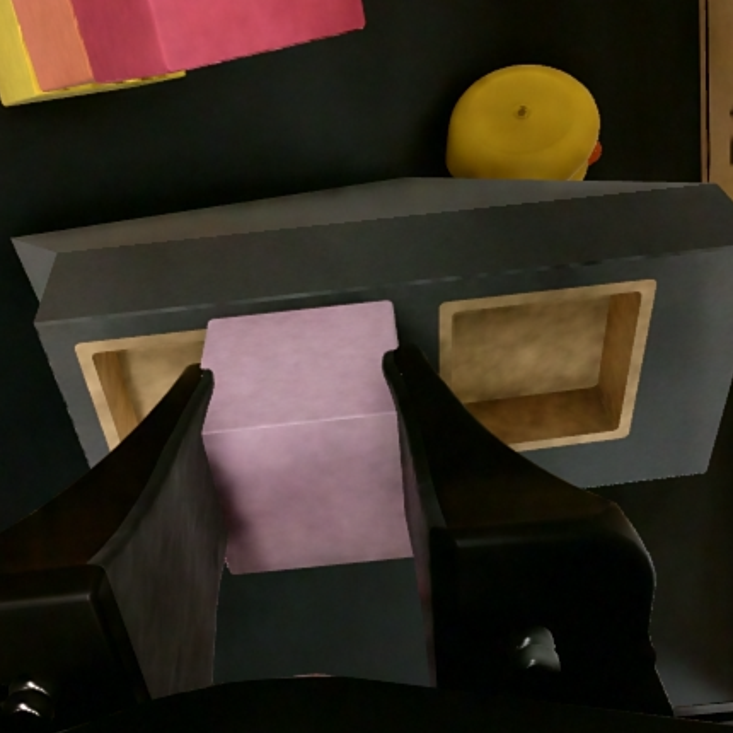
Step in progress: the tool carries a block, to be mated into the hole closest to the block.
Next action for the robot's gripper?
Tilt the block's rear end 3° right, pivoting on its leading end. Move the block 21 mm left and 11 mm farther from the camera. Then slide it straight in.

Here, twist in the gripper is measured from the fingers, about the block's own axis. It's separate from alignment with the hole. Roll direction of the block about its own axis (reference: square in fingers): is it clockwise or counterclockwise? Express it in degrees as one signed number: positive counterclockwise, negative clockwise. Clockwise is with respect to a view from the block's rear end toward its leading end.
+1

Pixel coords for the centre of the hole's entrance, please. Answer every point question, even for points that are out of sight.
(209, 415)

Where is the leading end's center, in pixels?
(311, 380)

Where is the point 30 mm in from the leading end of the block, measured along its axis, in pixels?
(311, 487)

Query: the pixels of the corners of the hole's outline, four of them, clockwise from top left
(88, 353), (291, 330), (312, 468), (136, 490)

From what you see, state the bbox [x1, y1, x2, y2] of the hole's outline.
[88, 330, 312, 490]

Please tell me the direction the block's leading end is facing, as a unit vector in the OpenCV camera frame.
[-0.07, -0.60, 0.80]

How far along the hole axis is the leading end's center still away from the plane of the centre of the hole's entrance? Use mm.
2 mm

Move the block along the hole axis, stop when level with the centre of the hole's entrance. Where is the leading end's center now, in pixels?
(311, 373)

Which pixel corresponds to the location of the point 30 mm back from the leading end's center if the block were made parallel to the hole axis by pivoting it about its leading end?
(321, 491)
